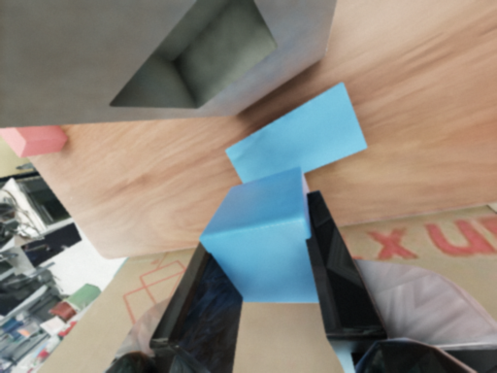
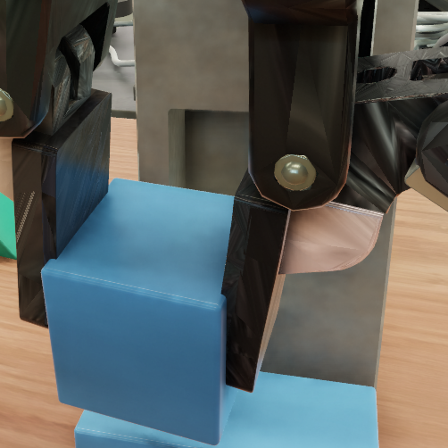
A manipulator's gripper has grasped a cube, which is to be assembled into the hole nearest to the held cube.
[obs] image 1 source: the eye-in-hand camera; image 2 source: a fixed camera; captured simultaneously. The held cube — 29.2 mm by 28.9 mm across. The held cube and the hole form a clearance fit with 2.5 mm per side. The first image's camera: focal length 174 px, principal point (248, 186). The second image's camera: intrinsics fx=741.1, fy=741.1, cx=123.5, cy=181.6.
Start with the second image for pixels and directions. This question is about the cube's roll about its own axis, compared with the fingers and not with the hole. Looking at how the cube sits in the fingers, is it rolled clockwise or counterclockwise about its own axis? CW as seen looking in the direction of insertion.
Counterclockwise
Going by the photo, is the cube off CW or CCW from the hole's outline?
It's off 2° CW.
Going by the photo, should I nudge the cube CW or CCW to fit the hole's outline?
Nudge it 2° CCW.
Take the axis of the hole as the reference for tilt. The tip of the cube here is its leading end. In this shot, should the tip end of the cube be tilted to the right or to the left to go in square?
It should be tilted to the left.
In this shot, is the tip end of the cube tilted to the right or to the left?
It's tilted to the right.
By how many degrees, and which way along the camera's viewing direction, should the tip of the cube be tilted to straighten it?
10° away from the camera
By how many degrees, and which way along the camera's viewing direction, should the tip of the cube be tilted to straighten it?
10° away from the camera
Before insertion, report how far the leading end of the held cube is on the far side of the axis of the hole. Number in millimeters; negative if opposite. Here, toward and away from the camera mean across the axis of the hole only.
2
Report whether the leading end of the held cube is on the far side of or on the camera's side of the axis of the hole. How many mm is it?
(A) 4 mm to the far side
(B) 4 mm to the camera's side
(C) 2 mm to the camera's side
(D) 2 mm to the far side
D
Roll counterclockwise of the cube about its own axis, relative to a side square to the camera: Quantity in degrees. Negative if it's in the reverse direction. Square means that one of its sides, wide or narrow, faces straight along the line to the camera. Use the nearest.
23
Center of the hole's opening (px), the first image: (206, 72)
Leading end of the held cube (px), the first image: (255, 197)
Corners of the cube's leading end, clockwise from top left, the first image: (230, 186), (300, 164), (304, 218), (196, 239)
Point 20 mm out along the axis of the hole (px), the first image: (243, 143)
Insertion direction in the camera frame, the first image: [-0.46, -0.86, -0.20]
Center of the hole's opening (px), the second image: (241, 183)
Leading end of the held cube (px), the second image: (188, 253)
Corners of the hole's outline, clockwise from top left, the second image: (167, 108), (322, 115), (313, 256), (170, 242)
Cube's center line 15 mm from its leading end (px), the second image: (162, 302)
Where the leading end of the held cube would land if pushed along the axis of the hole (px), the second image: (220, 182)
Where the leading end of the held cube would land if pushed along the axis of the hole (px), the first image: (194, 83)
